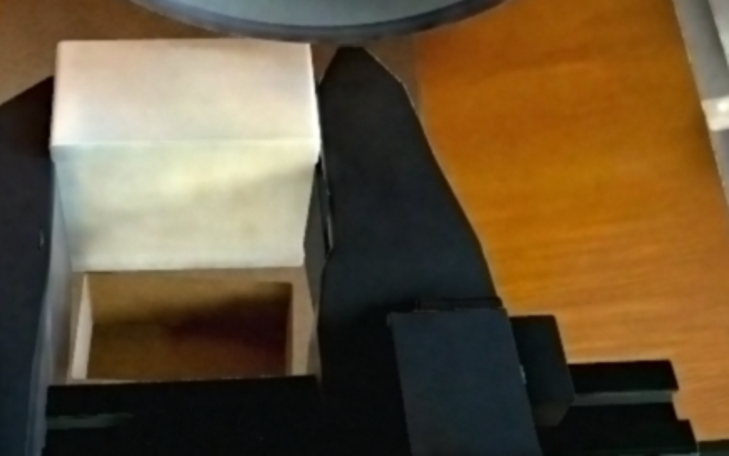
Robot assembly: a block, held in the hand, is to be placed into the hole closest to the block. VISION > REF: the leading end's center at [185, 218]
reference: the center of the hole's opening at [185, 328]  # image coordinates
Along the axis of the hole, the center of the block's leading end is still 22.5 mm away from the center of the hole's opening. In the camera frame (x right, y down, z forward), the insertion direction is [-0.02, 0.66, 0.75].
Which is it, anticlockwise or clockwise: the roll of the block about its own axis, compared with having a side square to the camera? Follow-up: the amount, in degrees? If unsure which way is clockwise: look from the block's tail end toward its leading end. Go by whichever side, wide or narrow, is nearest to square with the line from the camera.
0 deg

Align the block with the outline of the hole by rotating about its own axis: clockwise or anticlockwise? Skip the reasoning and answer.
Clockwise

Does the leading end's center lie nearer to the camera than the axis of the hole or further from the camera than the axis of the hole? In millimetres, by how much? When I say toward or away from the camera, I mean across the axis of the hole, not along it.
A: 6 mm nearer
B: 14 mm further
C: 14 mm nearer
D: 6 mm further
D

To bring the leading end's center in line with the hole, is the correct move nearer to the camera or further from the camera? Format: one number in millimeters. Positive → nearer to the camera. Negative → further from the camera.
+6

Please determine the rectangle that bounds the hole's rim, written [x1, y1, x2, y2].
[71, 272, 292, 389]

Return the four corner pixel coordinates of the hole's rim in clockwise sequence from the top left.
[85, 272], [292, 282], [292, 389], [71, 378]

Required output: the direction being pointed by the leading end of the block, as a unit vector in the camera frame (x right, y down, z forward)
[-0.02, 0.67, 0.74]

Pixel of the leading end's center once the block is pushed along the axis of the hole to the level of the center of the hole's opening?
[186, 293]

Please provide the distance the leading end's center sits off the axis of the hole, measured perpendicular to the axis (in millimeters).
6
